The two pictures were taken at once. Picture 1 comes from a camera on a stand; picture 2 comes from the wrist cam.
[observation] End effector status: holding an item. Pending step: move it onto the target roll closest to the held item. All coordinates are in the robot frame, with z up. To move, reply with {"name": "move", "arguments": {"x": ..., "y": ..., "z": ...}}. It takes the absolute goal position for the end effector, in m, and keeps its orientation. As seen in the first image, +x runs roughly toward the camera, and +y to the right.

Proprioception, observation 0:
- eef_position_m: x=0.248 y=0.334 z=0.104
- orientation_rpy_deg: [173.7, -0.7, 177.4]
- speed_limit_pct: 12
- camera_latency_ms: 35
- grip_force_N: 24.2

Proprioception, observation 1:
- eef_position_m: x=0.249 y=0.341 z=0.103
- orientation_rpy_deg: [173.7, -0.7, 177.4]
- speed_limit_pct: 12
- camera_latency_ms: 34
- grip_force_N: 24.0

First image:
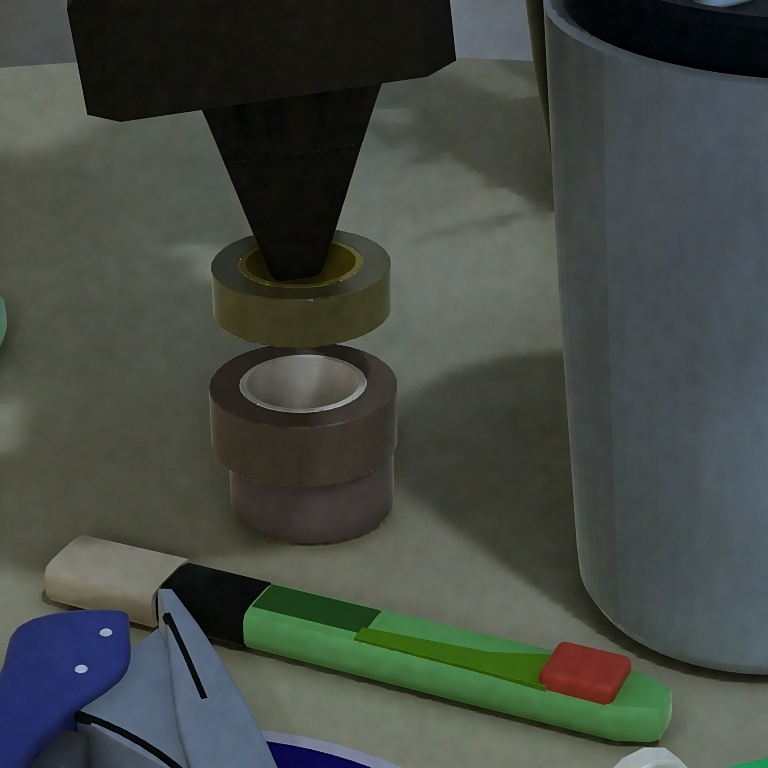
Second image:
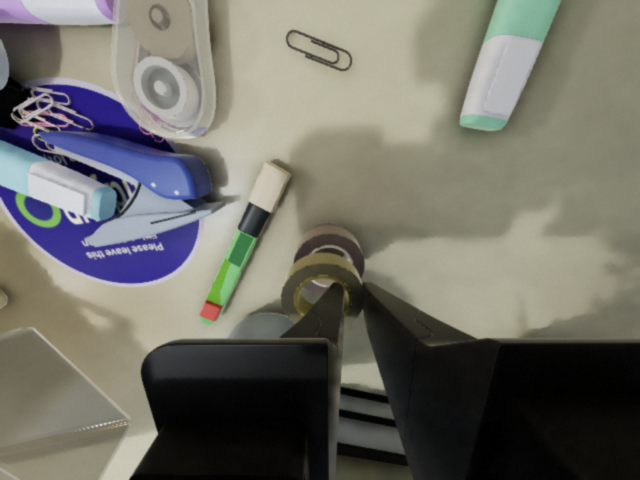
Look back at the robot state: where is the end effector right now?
x=0.249 y=0.341 z=0.103

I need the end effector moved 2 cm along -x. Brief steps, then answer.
Now at x=0.249 y=0.341 z=0.103
Move by x=-0.020 y=0.000 z=0.000
x: 0.249 - 0.020 = 0.229
y: 0.341 + 0.000 = 0.341
z: 0.103 + 0.000 = 0.103
So: {"name": "move", "arguments": {"x": 0.229, "y": 0.341, "z": 0.103}}
